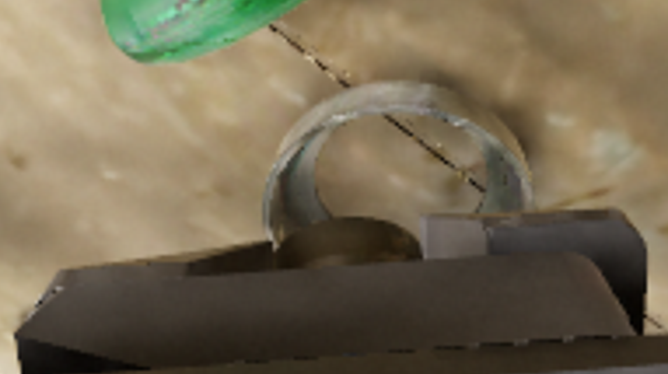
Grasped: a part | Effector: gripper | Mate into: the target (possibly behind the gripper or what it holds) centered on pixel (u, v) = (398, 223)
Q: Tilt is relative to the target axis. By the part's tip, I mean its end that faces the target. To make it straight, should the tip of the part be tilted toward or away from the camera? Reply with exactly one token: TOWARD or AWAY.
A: AWAY

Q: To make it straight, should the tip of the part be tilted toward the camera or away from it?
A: The tip should be tilted 17° away from the camera.

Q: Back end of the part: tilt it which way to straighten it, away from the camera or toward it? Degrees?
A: Toward the camera, 17°

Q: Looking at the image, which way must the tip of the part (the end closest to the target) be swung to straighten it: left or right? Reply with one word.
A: right

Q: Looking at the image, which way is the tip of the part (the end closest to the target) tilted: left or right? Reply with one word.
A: left

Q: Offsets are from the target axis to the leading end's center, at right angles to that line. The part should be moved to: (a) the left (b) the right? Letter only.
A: b

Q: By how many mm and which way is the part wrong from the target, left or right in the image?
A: 10.5 mm left

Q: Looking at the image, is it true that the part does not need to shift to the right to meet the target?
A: No

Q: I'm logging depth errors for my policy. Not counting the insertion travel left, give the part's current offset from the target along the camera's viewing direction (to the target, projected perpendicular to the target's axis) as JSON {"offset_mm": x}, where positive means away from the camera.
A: {"offset_mm": -4.1}
